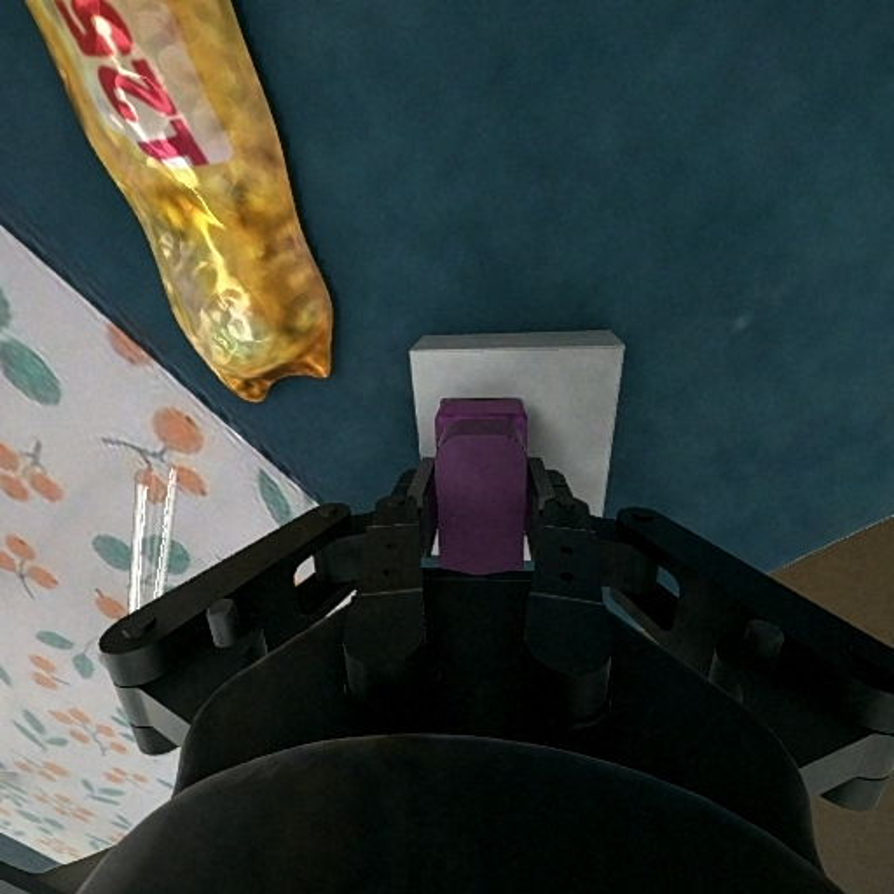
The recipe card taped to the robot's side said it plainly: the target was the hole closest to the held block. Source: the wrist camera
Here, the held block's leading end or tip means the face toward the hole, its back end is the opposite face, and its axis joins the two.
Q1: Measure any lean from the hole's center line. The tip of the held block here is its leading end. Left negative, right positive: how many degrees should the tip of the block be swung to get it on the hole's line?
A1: 4°
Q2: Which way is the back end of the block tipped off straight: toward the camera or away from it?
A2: The back end is tipped toward the camera.
